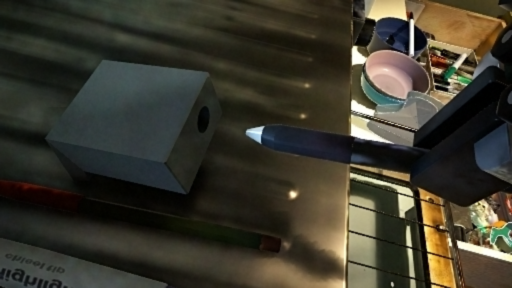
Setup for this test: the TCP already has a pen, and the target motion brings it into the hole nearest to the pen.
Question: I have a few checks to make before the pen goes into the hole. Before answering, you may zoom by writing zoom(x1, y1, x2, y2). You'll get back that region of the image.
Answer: zoom(170, 0, 360, 190)
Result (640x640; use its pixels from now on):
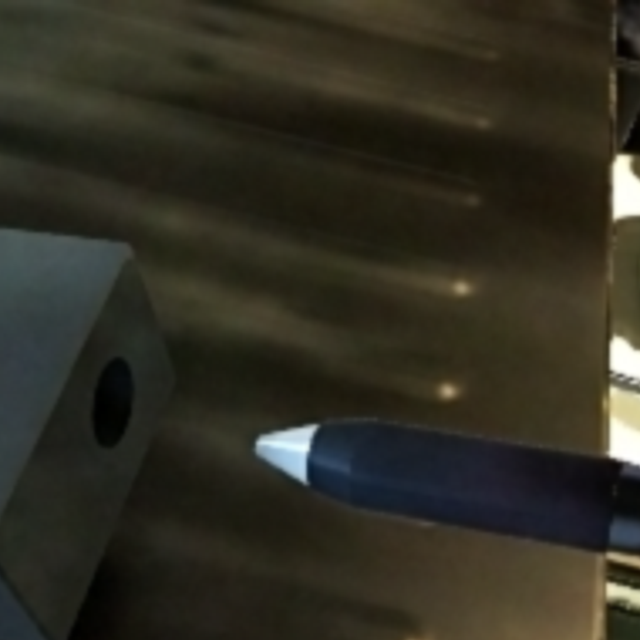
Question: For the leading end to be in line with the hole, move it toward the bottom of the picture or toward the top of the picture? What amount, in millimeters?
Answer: Up, 2 mm
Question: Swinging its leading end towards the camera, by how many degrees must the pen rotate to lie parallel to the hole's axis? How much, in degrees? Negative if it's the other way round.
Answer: +4
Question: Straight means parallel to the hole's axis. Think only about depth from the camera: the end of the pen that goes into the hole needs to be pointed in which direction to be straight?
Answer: Toward the camera
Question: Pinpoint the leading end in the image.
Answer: (258, 445)
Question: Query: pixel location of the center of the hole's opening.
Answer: (113, 403)
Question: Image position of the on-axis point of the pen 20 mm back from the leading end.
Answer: (411, 472)
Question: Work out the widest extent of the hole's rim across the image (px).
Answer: 93 px
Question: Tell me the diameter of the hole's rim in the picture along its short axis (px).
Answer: 39 px
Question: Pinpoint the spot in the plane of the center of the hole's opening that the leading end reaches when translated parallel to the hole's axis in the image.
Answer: (113, 421)
